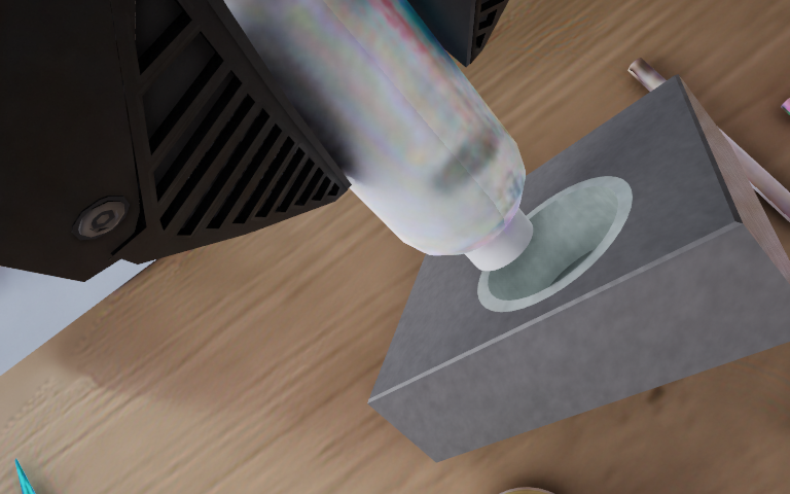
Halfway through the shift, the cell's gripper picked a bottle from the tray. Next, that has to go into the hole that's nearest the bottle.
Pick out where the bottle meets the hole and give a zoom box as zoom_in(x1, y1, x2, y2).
zoom_in(200, 0, 670, 470)
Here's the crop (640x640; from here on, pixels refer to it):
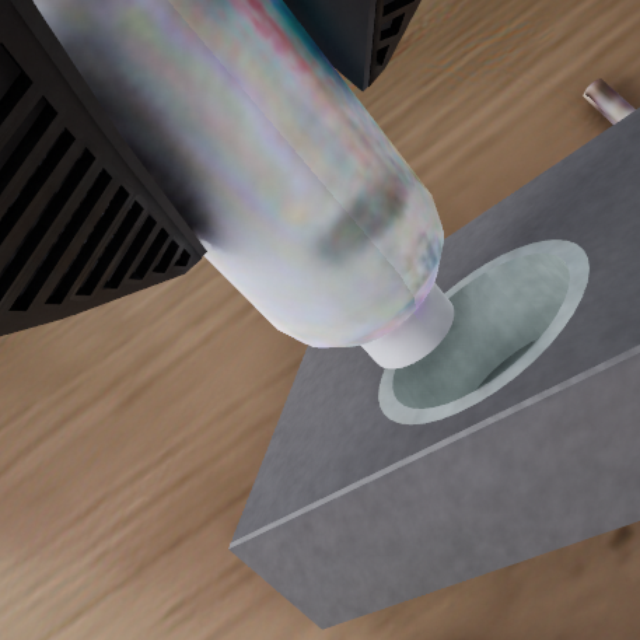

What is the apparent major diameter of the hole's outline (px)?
216 px

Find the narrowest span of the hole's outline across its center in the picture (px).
91 px

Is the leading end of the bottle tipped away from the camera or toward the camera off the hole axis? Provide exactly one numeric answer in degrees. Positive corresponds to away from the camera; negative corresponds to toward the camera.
10

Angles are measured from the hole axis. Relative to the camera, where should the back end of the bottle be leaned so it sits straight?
Away from the camera

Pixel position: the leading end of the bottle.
[412, 331]

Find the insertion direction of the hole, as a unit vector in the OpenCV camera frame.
[0.69, 0.68, 0.25]

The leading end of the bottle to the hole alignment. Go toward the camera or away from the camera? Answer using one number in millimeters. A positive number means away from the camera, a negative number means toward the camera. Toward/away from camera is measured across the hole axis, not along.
-7.1

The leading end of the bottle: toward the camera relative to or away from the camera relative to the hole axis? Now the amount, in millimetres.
away, 7.1 mm

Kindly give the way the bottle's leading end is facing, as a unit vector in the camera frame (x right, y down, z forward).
[0.64, 0.64, 0.43]

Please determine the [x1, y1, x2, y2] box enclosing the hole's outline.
[392, 253, 568, 408]

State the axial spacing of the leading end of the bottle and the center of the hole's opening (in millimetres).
3.5 mm

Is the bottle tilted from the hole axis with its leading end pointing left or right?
left

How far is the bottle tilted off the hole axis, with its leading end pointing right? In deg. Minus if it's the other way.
-2

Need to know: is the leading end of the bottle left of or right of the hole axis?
left

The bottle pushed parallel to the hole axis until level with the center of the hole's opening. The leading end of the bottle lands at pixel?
[426, 346]
